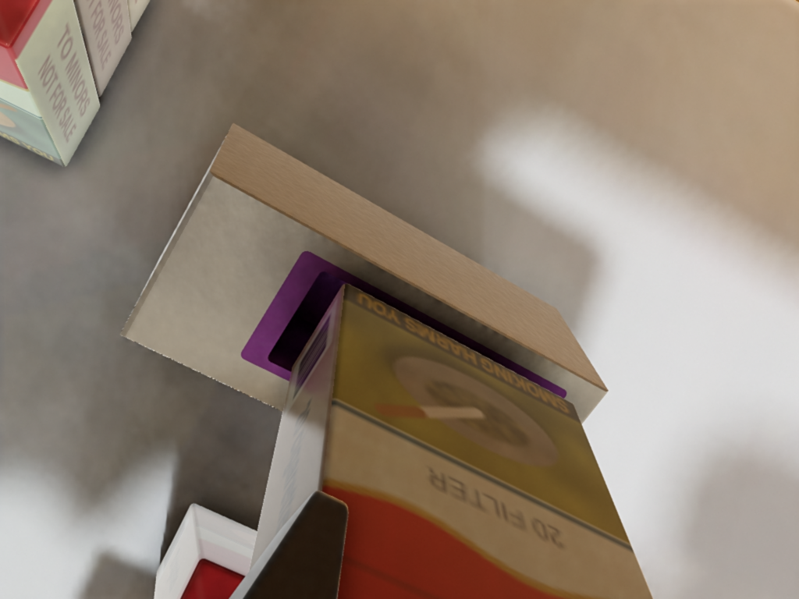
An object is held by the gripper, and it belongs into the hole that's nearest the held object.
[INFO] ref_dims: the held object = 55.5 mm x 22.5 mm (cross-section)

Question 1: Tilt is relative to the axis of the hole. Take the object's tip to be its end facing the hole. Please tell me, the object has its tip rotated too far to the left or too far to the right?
Too far to the right.
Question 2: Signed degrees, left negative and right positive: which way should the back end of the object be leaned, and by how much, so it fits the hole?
+4°
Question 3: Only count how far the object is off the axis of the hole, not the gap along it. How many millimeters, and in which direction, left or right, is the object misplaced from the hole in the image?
4.9 mm, right
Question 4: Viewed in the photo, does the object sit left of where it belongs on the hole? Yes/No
No
